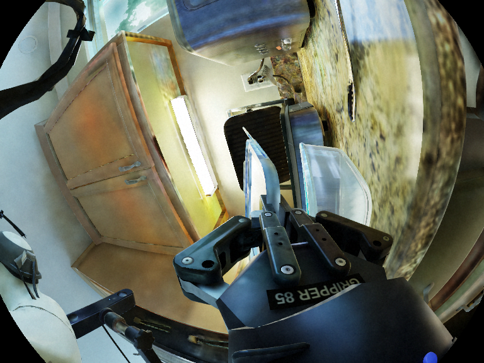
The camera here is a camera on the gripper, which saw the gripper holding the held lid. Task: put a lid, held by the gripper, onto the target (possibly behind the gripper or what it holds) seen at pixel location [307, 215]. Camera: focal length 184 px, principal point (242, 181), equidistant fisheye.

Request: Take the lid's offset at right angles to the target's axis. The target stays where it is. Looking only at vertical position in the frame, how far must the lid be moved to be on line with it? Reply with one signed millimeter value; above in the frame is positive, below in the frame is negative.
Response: -12.5 mm

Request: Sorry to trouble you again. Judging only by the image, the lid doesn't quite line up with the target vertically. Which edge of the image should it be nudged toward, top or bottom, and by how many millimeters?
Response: Bottom, 12.5 mm

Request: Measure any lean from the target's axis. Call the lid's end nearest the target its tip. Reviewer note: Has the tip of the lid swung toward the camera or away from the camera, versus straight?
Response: The tip has swung 23° away from the camera.

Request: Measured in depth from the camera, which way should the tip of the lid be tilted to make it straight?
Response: Toward the camera
